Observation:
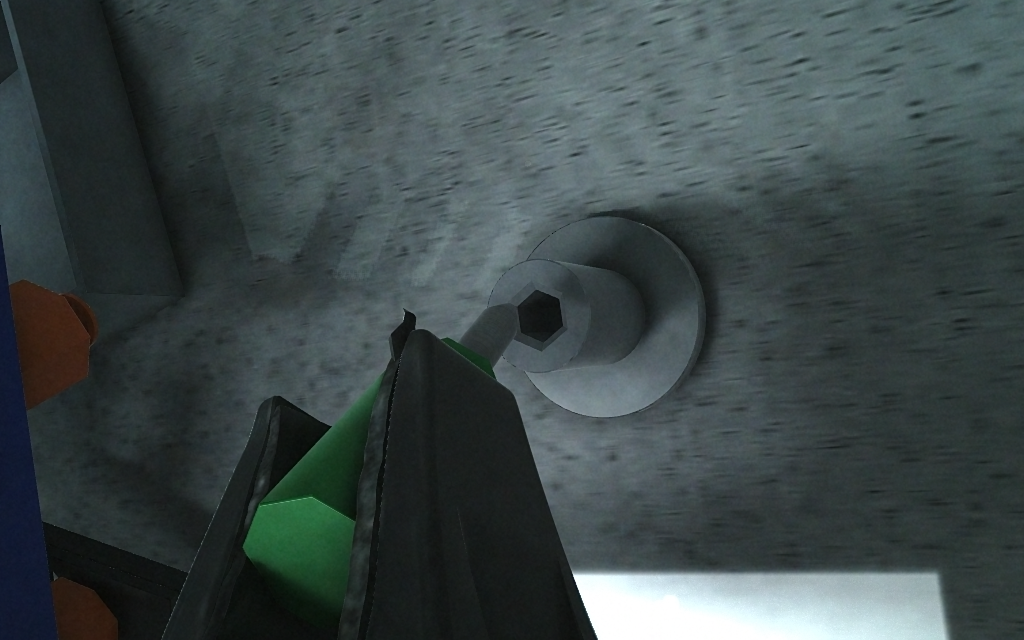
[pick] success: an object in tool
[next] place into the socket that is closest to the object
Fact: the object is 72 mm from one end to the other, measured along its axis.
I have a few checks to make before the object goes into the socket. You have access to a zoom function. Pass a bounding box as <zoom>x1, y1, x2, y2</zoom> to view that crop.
<zoom>420, 200, 600, 380</zoom>
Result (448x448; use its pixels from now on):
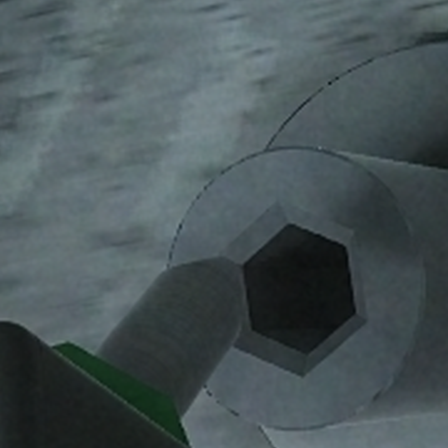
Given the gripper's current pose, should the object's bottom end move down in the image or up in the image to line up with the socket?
Down
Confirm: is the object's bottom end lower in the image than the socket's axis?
No
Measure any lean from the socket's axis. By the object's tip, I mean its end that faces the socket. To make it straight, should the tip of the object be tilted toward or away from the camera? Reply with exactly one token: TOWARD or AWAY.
TOWARD
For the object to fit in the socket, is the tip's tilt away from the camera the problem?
Yes
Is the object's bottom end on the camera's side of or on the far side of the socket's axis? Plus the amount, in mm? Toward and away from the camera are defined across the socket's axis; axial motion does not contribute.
0 mm
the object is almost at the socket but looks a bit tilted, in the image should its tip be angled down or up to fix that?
its tip should be angled down.
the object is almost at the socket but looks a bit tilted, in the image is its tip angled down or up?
its tip is angled up.
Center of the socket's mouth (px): [290, 289]
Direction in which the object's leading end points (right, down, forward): [0.27, -0.37, 0.89]
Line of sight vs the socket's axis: 25°
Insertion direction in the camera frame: [0.44, 0.01, 0.90]
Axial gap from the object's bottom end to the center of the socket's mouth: 12 mm
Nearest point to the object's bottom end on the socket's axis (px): [218, 287]
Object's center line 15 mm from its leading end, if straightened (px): [118, 271]
